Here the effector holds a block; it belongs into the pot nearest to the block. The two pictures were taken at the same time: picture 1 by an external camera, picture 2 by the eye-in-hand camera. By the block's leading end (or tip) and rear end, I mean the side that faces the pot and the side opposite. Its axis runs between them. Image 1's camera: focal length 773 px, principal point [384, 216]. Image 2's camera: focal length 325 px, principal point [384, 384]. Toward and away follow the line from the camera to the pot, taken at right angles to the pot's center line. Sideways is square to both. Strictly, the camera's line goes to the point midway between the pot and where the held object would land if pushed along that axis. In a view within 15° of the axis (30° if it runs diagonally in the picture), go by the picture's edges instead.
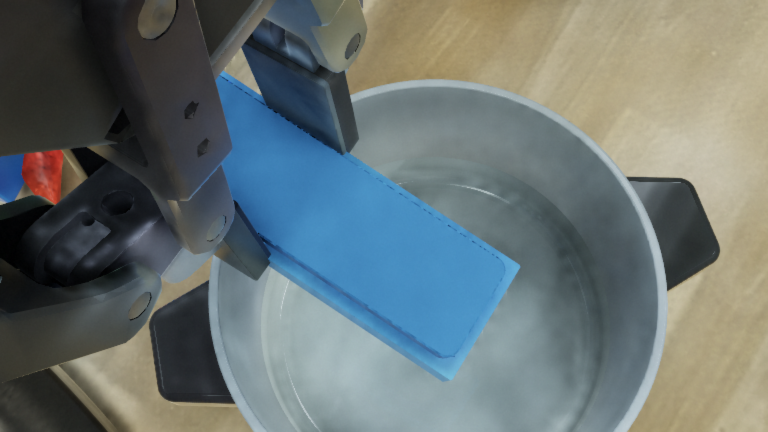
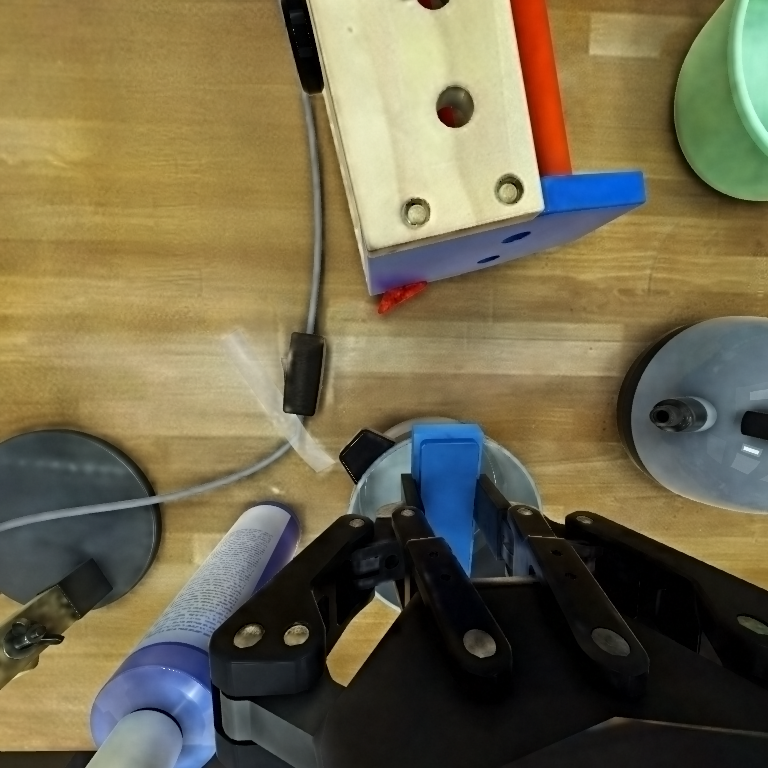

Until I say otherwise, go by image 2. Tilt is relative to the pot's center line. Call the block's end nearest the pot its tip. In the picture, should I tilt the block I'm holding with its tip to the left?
Yes
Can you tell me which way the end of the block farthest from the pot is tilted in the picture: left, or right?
Left
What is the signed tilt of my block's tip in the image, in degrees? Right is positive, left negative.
4°
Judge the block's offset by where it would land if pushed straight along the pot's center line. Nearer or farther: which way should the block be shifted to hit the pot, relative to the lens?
Farther
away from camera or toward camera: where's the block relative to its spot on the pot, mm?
toward camera, 30 mm
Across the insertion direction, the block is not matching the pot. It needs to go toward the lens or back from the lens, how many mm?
Back from the lens, 30 mm.
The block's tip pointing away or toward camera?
toward
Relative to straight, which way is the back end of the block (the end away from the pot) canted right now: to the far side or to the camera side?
Far side
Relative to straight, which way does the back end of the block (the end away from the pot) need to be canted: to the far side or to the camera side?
Camera side
